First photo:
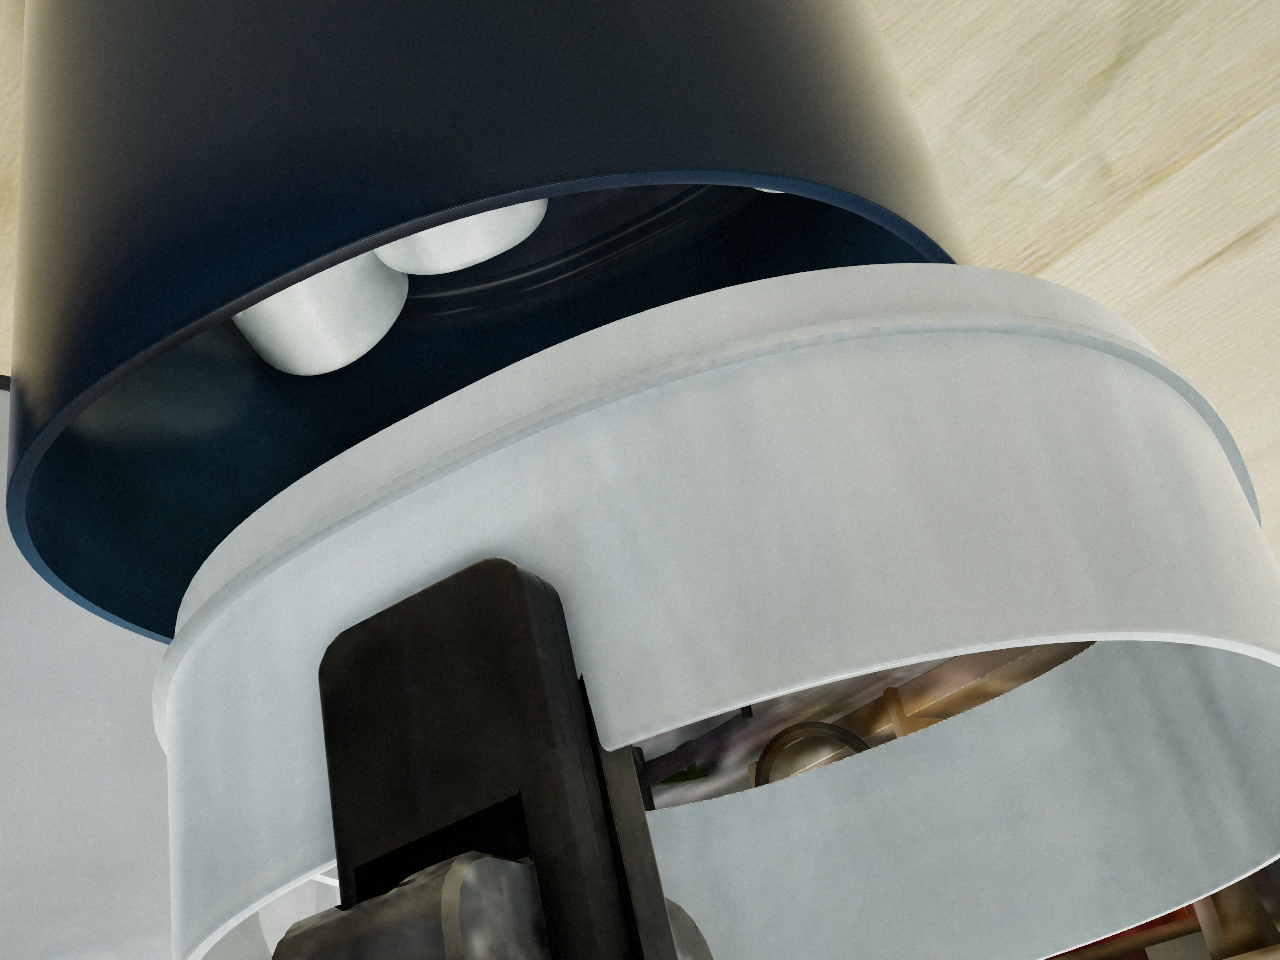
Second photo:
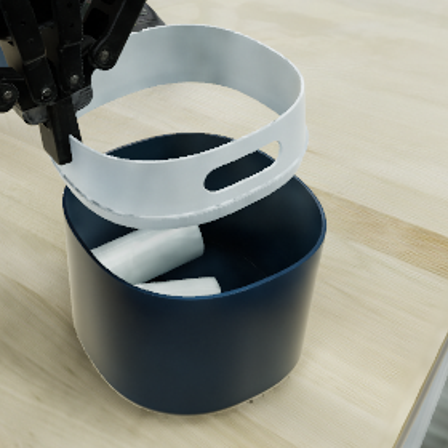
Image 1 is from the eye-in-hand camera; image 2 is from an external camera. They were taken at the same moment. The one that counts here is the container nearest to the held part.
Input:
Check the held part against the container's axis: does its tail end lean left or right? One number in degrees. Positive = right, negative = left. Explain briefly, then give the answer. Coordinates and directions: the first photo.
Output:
Leading end at (719, 620)
30 mm back along its center line: (771, 834)
If it were straight, that would be at (773, 840)
The difference has a component of 1.3 px left
At about 8.09 px/mm, that's 1.3 / 8.09 = 0.2 mm
Its tail end leans asin(0.2 / 30) = 0° that way
=> 0
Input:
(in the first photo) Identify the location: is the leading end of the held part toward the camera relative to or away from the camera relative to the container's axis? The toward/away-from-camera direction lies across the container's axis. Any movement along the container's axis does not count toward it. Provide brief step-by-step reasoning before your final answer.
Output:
The first photo: leading end at (719, 620), container at (549, 503)
The second photo: leading end at (173, 145), container at (190, 203)
Let g be the gap along the axis, d the offset away from the first photo's camera, and s the offset to the right in the first photo
s ≈ 19.7 mm
In the first photo it looks 19.7 mm out along the axis: 0.89 g + 0.45 d - 0.02 s = 19.7
In the second photo it looks -10.6 mm across the axis (right is positive): 0.98 d - 0.22 s = -10.6
Solving: g = 25.8 mm, d = -6.4 mm
=> toward
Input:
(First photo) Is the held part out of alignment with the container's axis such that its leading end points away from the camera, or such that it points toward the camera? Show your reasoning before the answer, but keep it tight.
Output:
Leading end at (719, 620)
30 mm back along its center line: (771, 834)
If it were straight, that would be at (773, 840)
The difference has a component of 5.5 px toward the camera
At about 1.77 px/mm, that's 5.5 / 1.77 = 3.1 mm
Its tail end leans asin(3.1 / 30) = 6° that way, so its leading end points away from the camera
=> away
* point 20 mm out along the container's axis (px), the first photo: (573, 628)
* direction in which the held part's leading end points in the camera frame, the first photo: [-0.18, -0.82, 0.54]
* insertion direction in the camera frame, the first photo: [-0.20, -0.87, 0.45]
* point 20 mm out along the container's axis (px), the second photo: (191, 174)
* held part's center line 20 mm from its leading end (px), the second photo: (170, 115)
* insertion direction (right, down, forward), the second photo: [0.04, 0.85, 0.53]
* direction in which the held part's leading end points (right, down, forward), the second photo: [0.14, 0.84, 0.53]
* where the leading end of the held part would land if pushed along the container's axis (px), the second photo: (172, 182)
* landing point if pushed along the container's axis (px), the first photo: (678, 454)
